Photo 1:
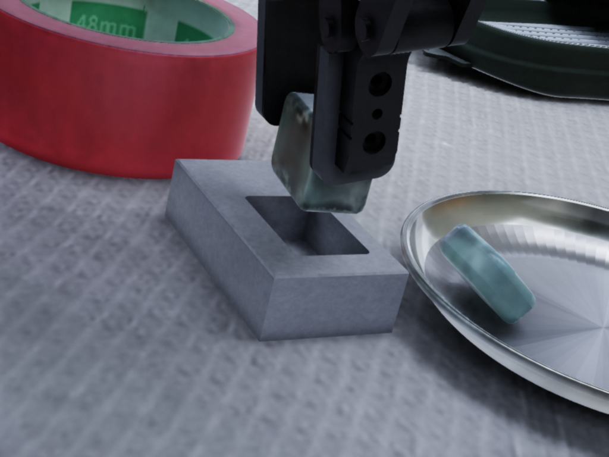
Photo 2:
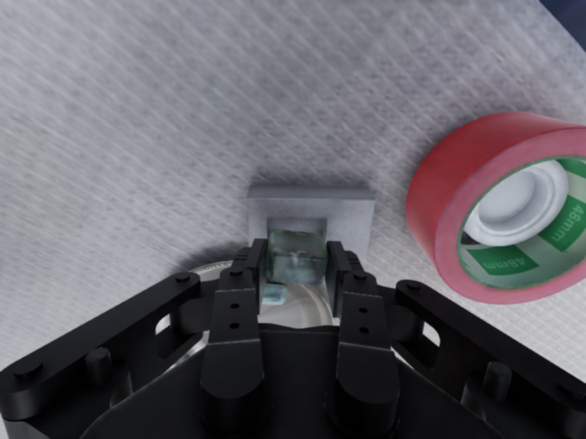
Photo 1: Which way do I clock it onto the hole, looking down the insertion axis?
Counterclockwise

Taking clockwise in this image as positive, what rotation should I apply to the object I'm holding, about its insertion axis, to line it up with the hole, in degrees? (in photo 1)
-7°
